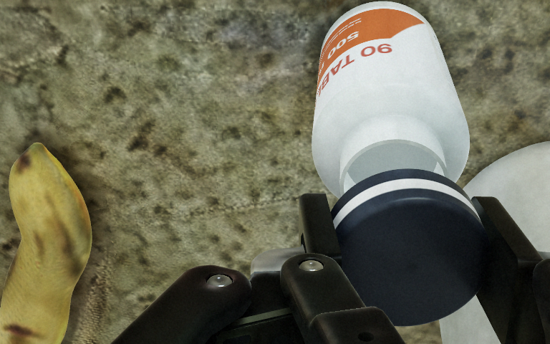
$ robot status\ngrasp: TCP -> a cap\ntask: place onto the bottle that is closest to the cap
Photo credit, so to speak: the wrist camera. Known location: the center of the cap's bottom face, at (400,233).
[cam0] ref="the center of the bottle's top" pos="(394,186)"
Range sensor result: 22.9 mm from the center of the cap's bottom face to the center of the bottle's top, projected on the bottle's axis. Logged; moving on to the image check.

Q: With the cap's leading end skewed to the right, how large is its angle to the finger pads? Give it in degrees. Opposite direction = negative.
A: 0.2
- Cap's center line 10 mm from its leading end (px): (406,257)
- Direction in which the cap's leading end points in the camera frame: [0.00, -0.50, 0.87]
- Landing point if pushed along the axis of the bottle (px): (394,186)
